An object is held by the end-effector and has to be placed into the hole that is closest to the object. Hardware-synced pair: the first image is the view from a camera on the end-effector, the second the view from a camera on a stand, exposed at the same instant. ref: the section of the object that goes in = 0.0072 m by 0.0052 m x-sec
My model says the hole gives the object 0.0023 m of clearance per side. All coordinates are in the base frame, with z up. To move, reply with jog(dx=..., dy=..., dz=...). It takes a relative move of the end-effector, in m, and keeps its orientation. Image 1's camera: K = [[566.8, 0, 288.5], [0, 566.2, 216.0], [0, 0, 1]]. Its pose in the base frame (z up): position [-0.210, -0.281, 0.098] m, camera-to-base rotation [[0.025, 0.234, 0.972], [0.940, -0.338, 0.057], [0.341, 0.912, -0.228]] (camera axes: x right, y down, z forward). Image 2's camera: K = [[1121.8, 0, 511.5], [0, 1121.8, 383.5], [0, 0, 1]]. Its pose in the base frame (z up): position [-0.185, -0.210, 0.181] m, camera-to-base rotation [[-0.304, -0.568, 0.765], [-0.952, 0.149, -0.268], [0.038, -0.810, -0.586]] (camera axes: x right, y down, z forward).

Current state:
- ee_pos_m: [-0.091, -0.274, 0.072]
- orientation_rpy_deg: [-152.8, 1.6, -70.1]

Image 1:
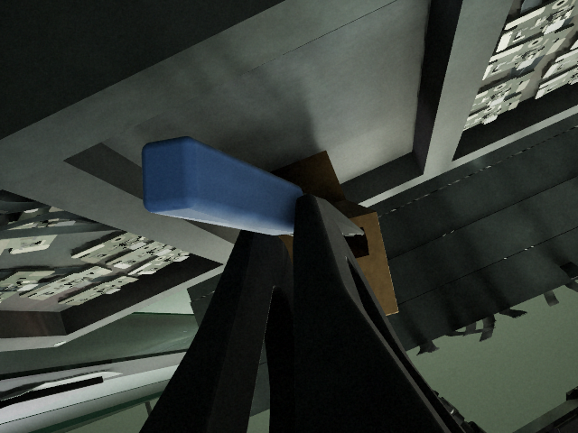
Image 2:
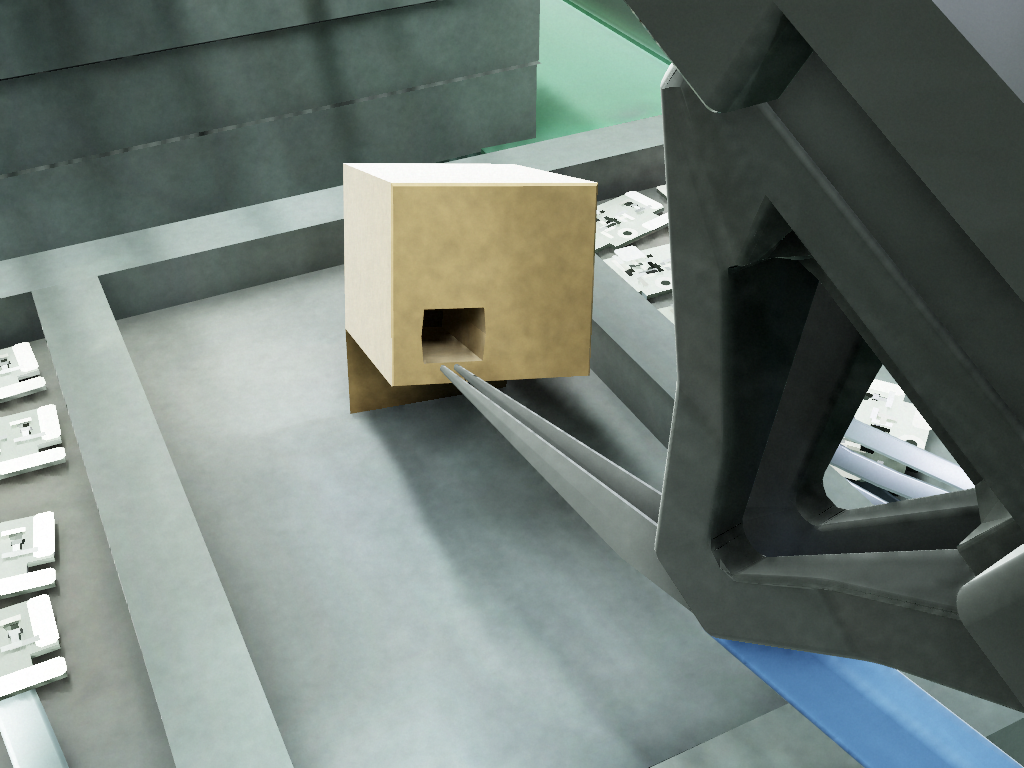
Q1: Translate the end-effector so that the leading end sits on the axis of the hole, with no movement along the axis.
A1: jog(dx=0.001, dy=-0.003, dz=0.004)

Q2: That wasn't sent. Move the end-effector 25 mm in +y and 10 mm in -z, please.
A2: jog(dx=0.000, dy=0.025, dz=-0.010)
